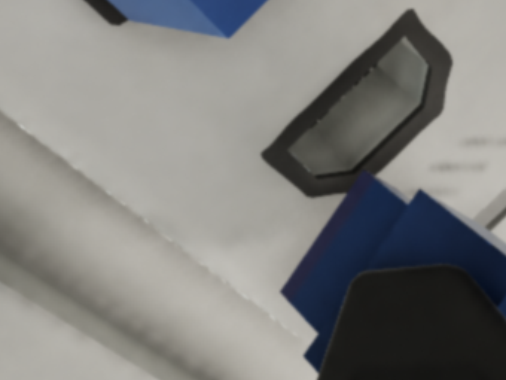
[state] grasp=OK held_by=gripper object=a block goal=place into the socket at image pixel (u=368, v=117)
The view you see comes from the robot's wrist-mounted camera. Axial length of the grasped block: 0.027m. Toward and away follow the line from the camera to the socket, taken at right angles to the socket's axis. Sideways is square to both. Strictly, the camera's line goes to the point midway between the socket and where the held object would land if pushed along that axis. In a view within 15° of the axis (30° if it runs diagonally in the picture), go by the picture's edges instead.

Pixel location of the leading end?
(343,242)
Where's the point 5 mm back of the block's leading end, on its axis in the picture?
(367,265)
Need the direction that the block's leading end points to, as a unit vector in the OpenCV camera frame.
[-0.46, -0.46, 0.75]
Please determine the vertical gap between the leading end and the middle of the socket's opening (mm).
9 mm
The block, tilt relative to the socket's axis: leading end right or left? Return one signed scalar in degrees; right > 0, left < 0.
-6
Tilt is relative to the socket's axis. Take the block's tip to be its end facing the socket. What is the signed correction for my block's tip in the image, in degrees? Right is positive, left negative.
6°
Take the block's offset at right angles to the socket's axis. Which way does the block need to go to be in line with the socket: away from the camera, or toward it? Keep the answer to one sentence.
It needs to go toward the camera.
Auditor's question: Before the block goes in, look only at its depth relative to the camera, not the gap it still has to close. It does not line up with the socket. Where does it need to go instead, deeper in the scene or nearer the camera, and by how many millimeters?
Nearer the camera, 4 mm
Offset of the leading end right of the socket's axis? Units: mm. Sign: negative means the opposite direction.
-12
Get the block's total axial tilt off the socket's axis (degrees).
6°
